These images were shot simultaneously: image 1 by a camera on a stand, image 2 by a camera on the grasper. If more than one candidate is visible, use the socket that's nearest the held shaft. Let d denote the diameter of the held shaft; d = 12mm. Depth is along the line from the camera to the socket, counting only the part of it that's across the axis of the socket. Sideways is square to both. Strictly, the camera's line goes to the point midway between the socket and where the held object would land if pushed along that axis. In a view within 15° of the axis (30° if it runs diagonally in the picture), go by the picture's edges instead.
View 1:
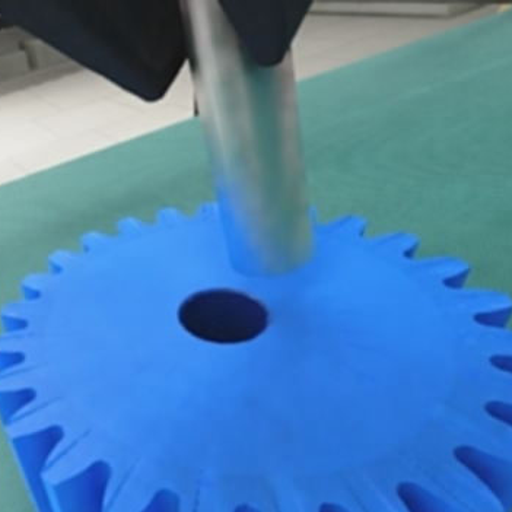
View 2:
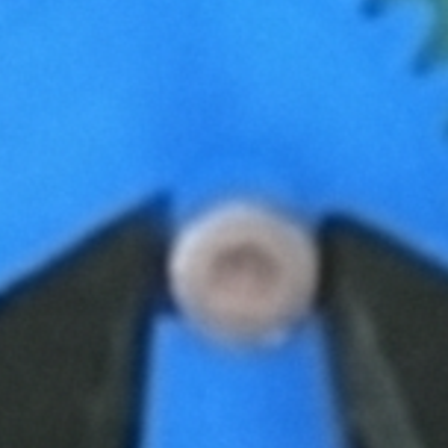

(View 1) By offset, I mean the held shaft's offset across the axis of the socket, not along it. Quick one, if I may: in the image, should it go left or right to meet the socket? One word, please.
left
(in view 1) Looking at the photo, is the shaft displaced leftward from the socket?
No
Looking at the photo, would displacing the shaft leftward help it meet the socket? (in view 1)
Yes
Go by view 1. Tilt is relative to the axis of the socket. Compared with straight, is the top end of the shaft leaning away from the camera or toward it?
Away
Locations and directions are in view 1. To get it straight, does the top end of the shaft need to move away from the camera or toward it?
Toward
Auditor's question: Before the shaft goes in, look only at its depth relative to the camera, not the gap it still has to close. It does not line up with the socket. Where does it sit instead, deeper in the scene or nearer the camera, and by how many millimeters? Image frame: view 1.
Deeper in the scene, 4.0 mm
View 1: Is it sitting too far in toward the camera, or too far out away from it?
Too far out away from it
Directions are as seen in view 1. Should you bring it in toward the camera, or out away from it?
In toward the camera
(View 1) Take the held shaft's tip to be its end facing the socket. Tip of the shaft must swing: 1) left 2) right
1
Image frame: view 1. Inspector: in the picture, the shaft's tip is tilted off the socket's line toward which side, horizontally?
Right
